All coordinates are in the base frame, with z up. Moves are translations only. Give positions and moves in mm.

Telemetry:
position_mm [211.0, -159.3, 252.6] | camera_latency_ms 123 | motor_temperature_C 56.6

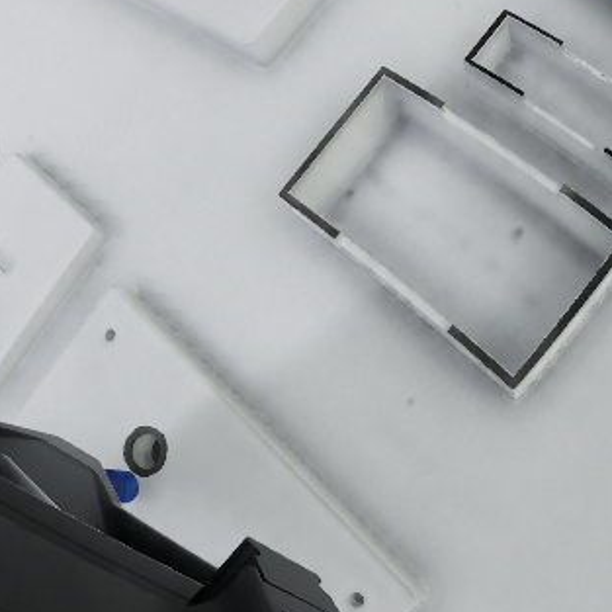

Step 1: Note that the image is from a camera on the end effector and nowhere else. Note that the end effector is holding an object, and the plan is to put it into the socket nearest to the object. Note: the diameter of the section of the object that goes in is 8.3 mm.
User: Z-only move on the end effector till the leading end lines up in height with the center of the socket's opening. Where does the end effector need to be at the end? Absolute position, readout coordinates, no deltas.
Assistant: [211.0, -159.3, 249.5]

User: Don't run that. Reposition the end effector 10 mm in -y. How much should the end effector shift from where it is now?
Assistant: [0.0, -10.0, 0.0]
